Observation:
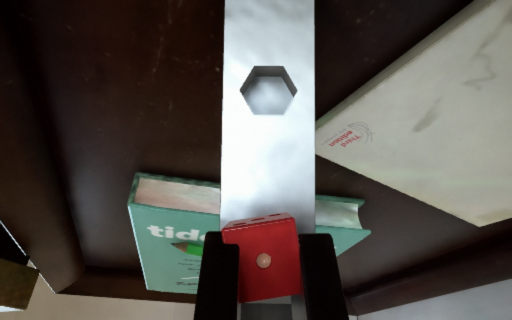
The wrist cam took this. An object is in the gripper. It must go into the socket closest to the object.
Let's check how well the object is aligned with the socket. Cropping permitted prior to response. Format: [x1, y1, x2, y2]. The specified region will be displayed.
[160, 130, 340, 310]
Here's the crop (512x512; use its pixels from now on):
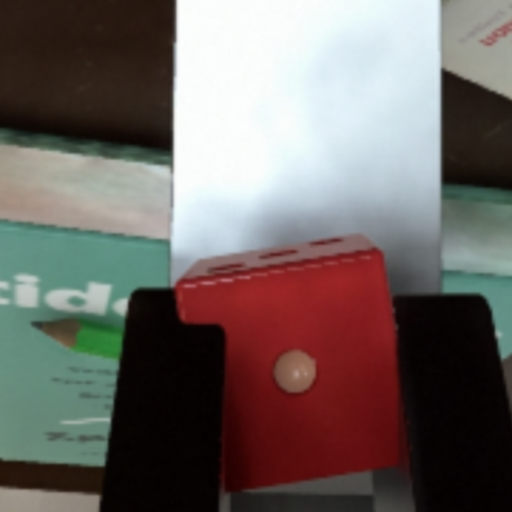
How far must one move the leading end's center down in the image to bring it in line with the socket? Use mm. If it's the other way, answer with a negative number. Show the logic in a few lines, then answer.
Leading end at (293, 333), socket at (303, 403)
Gap along the axis ≈ 7.7 mm
Pushed straight in, it lands at (292, 318)
Its miss has a component of 85.1 px up in the image
Scale that way ≈ 11.14 px/mm
Offset = 85.1 / 11.14 = 7.6 mm
Answer: 7.6
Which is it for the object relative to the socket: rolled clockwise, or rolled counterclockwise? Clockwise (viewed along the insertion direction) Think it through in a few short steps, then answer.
Across its leading end, its midline runs from (206, 347) to (380, 319)
Matched to the socket, that would run from (205, 331) to (381, 334)
So it's rolled about 10° counterclockwise
Answer: counterclockwise
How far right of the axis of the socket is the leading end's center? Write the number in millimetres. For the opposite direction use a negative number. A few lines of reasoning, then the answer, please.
Leading end at (293, 333), socket at (303, 403)
Gap along the axis ≈ 7.7 mm
Pushed straight in, it lands at (292, 318)
Its miss has a component of 10.3 px left
Scale that way ≈ 10.91 px/mm
Offset = 10.3 / 10.91 = 0.9 mm
Answer: -0.9
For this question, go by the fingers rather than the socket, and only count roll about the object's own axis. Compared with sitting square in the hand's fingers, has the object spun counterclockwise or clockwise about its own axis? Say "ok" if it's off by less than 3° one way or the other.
counterclockwise
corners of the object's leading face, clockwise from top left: (193, 259), (365, 231), (395, 408), (220, 436)
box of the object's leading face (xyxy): [193, 231, 395, 436]
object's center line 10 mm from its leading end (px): (294, 358)
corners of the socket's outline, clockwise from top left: (218, 313), (390, 316), (390, 495), (215, 491)
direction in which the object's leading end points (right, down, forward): [0.01, 0.08, 1.00]
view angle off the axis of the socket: 14°
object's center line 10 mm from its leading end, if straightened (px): (294, 357)
